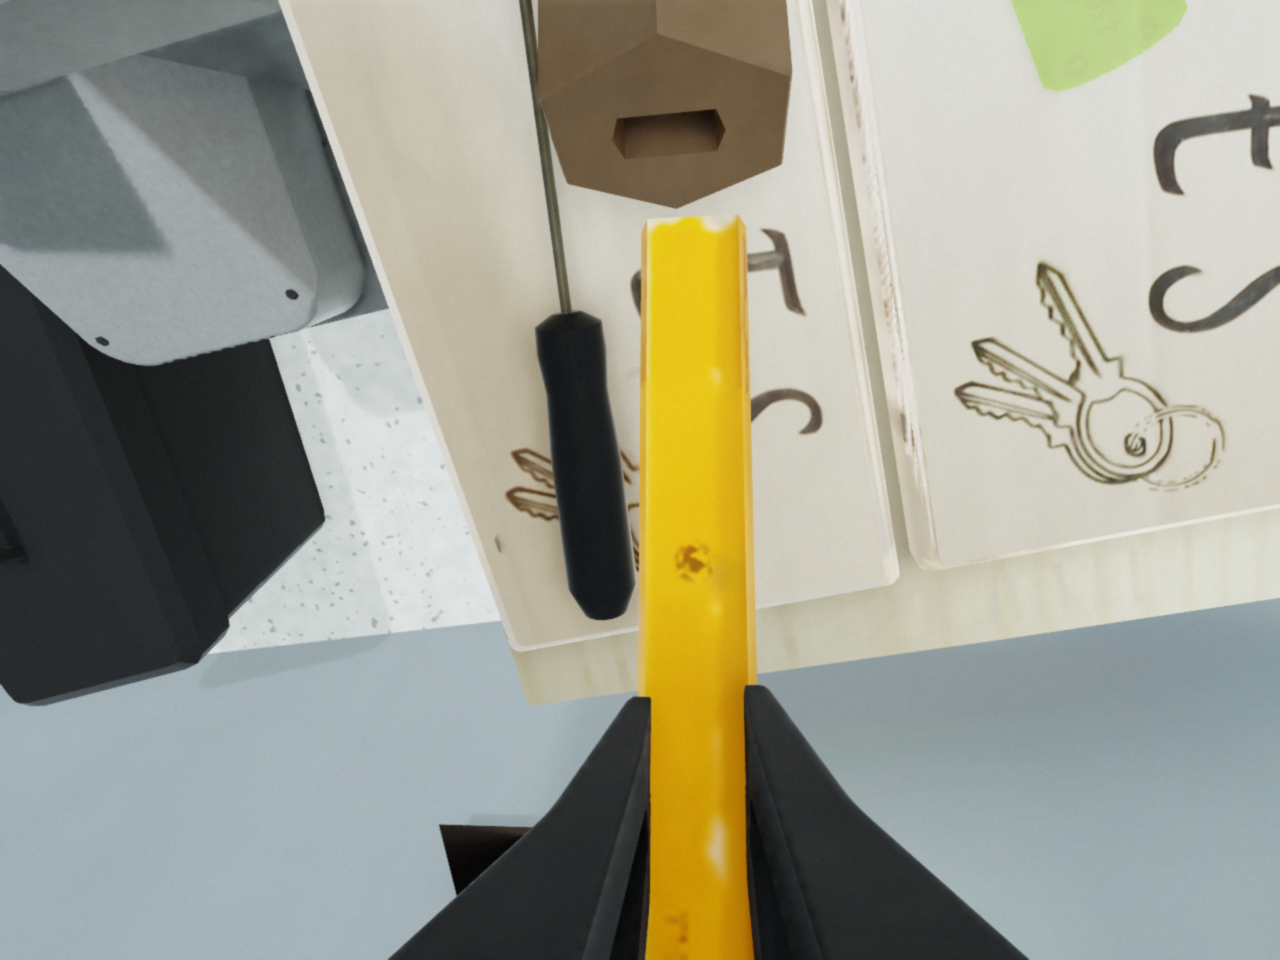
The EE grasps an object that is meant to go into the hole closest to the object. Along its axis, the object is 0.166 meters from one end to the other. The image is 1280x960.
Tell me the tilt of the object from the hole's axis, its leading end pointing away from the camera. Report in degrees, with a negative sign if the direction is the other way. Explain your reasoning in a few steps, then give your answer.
If it were straight, the object would be seen about 60° from end-on
It's seen about 60° from end-on
Its back end leans 60 - 60 = 0°
So: 0
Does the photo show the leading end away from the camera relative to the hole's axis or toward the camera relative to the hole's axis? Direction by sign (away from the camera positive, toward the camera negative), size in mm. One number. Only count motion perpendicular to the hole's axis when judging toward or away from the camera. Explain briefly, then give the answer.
Leading end at [693, 229], hole at [668, 135]
Gap along the axis ≈ 25.6 mm
Pushed straight in, it lands at [686, 93]
Its miss has a component of 40.3 px toward the camera
Scale that way ≈ 3.81 px/mm
Offset = 40.3 / 3.81 = 10.6 mm
So: -10.6
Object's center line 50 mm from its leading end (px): [696, 536]
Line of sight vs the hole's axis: 54°
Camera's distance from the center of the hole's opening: 15.9 cm
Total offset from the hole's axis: 11.1 mm
